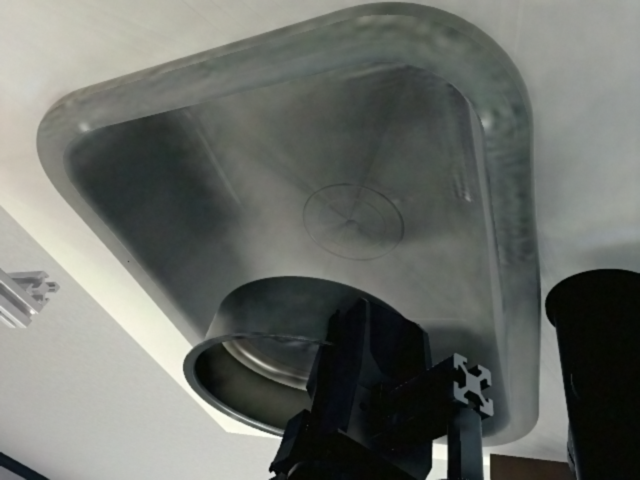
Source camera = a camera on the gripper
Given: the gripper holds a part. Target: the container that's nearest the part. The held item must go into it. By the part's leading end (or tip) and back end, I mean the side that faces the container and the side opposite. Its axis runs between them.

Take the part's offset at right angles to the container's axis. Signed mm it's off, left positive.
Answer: -1.1 mm
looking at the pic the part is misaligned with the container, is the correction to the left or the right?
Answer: to the left
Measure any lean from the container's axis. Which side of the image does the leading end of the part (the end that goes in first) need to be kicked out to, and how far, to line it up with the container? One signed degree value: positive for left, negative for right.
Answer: -4.1°
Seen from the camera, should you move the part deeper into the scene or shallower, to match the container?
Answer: Deeper
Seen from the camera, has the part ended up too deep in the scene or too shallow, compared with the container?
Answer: Too shallow
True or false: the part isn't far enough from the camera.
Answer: True
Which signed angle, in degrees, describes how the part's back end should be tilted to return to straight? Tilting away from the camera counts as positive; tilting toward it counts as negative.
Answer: -1.7°
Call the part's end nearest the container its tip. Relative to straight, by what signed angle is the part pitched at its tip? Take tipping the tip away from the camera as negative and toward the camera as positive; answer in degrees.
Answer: +1.7°
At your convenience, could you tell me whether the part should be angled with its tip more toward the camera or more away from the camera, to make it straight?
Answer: Away
